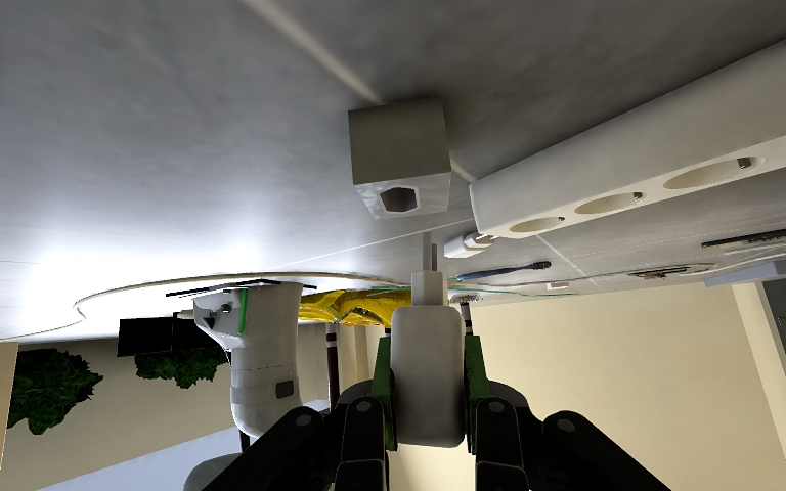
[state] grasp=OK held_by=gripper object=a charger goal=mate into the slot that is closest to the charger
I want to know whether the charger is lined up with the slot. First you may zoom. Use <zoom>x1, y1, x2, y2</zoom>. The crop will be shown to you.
<zoom>240, 150, 580, 490</zoom>
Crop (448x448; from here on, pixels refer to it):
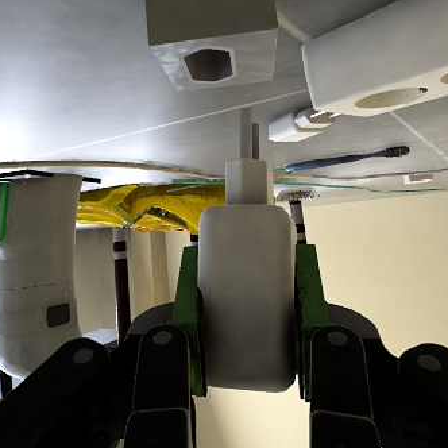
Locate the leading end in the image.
(249, 117)
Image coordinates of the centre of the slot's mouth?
(209, 66)
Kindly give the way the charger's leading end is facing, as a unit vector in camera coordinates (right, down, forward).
[0.02, -0.96, 0.28]
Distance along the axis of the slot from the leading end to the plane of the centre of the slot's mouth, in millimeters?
20.1 mm
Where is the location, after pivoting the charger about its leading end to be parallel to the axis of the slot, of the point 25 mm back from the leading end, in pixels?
(258, 189)
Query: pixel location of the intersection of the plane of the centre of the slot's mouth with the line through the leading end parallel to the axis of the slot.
(243, 62)
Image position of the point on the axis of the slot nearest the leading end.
(215, 121)
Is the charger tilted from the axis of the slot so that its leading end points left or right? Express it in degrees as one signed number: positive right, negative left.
6
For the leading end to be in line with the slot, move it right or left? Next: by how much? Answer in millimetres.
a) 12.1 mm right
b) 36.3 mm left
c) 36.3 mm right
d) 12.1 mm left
d
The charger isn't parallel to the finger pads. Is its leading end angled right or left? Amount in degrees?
1° right
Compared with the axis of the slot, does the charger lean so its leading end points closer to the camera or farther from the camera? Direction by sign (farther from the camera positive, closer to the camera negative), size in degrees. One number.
4
